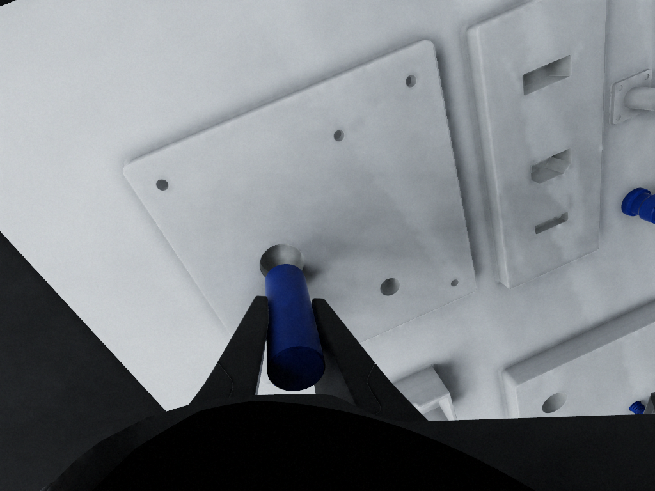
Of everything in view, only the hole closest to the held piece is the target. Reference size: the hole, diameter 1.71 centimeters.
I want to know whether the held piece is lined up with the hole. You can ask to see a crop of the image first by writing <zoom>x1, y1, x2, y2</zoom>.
<zoom>170, 200, 370, 400</zoom>
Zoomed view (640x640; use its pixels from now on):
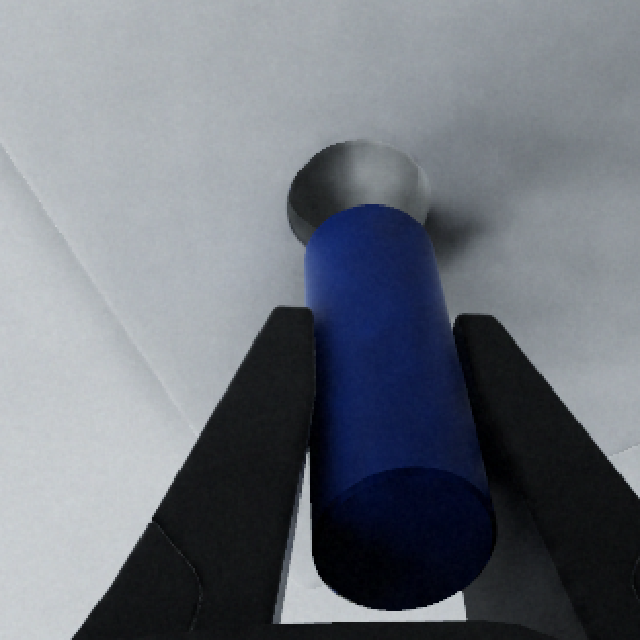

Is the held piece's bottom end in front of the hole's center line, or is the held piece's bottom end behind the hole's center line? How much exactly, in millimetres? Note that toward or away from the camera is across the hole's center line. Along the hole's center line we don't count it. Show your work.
Leading end at [369, 260], hole at [359, 204]
Gap along the axis ≈ 2.3 mm
Pushed straight in, it lands at [367, 250]
Its miss has a component of 47.0 px away from the viewer
Scale that way ≈ 6.97 px/mm
Offset = 47.0 / 6.97 = 6.7 mm
Answer: Behind, 6.7 mm

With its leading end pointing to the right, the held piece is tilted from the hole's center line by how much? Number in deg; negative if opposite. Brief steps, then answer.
Leading end at [369, 260]
30 mm back along its center line: [388, 409]
If it were straight, that would be at [405, 412]
The difference has a component of 16.0 px to the left
At about 10.05 px/mm, that's 16.0 / 10.05 = 1.6 mm
Its rear end leans asin(1.6 / 30) = 3° that way, so its leading end points to the right
Answer: 3

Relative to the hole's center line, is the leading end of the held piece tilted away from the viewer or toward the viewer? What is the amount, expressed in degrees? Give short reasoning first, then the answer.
If it were straight, the held piece would be seen about 32° from end-on
It's seen about 30° from end-on
Its rear end leans 32 - 30 = 2° toward the viewer, so its leading end points away from the viewer
Answer: Away, 2 deg
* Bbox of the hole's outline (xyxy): [288, 141, 429, 264]
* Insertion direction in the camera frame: [-0.22, -0.43, 0.88]
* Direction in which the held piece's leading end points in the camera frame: [-0.17, -0.41, 0.90]
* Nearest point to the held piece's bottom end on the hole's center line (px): [361, 213]
